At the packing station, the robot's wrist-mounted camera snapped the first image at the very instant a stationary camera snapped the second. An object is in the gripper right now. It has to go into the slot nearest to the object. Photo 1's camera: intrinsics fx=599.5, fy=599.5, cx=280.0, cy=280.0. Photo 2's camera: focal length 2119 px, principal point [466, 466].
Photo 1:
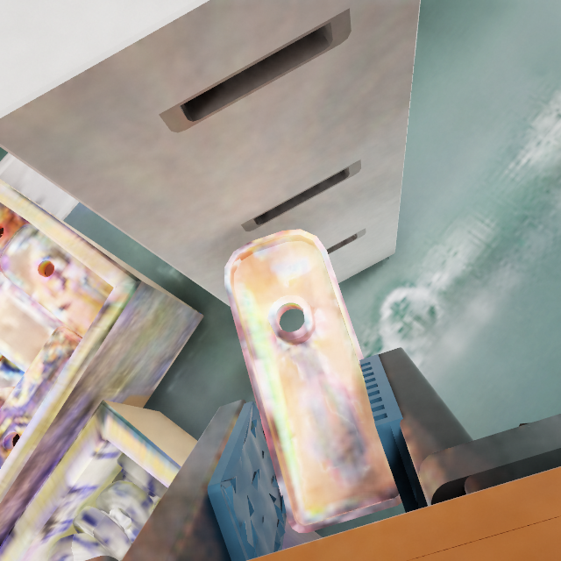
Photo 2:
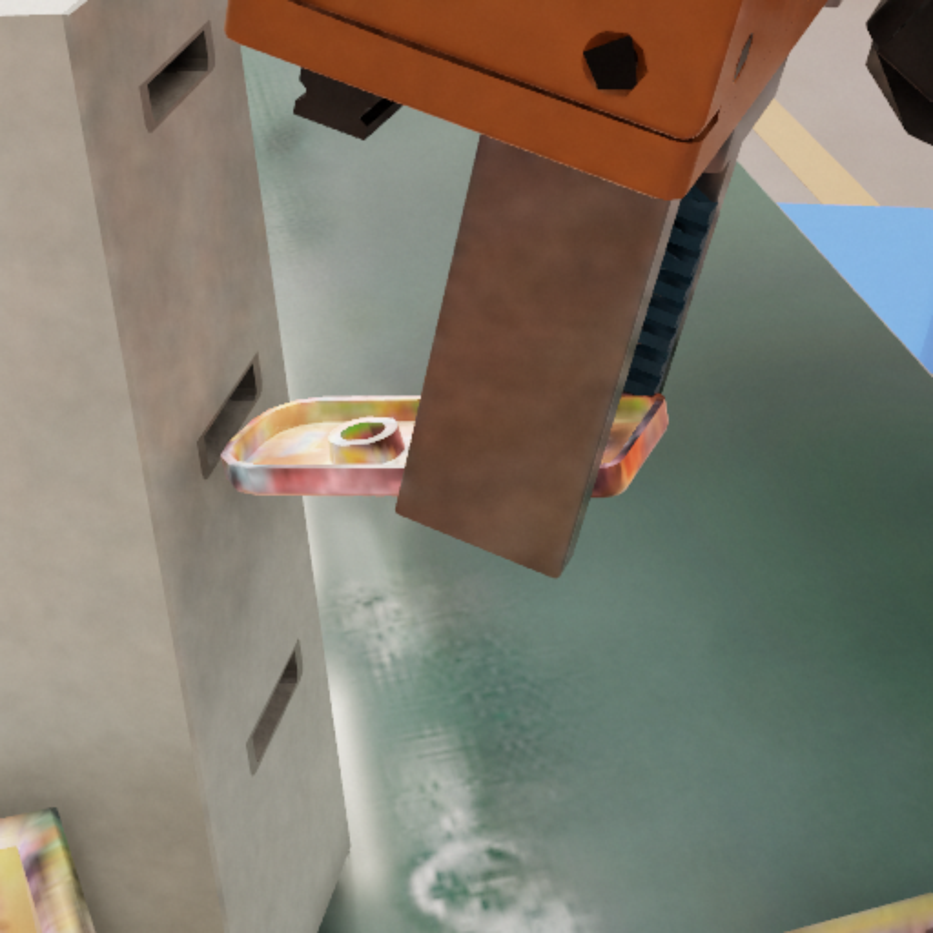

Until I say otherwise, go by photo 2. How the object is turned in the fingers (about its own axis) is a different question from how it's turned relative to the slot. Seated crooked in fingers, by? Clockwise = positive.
+3°

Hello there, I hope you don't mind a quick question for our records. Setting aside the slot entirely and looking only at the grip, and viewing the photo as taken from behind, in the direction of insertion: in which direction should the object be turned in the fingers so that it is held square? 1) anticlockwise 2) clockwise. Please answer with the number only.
1

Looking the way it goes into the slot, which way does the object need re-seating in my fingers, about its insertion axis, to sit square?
Counterclockwise

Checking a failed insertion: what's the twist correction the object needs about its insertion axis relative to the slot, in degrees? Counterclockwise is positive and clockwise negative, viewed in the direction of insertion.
2°

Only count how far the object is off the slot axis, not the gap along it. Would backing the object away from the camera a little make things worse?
No

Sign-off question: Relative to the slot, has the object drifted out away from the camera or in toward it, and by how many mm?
In toward the camera, 10.9 mm

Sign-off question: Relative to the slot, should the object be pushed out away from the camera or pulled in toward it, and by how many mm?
Out away from the camera, 10.9 mm

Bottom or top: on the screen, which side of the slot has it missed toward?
bottom

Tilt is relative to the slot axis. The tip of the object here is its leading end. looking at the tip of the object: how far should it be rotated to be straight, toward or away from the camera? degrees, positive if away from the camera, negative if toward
-12°

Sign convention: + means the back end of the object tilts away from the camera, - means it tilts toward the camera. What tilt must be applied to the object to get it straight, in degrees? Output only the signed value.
+12
